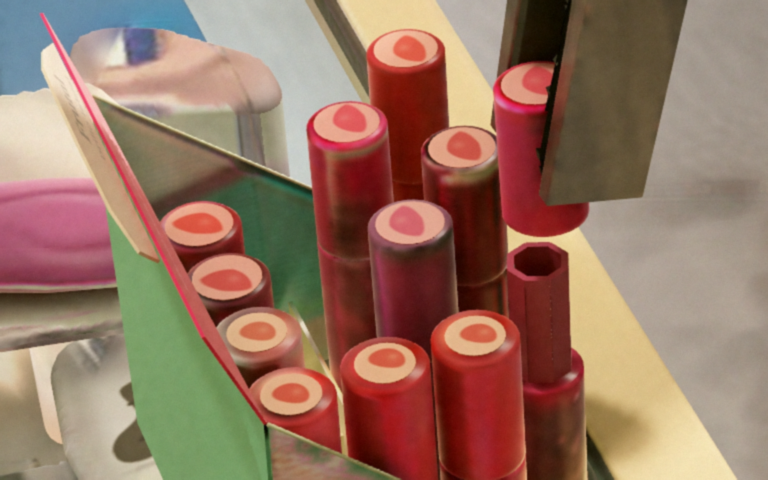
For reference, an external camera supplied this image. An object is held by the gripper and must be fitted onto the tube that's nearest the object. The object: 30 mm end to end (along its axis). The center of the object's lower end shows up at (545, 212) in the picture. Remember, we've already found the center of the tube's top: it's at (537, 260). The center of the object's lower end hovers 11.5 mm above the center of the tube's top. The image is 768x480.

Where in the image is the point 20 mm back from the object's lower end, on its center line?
(540, 127)
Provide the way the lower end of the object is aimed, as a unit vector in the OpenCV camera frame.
[0.08, 0.80, 0.60]
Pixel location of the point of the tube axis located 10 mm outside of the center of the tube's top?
(535, 220)
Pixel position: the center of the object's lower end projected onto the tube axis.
(535, 214)
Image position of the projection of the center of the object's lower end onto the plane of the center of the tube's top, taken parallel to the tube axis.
(547, 258)
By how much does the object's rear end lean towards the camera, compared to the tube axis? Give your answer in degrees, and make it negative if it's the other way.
-1.4
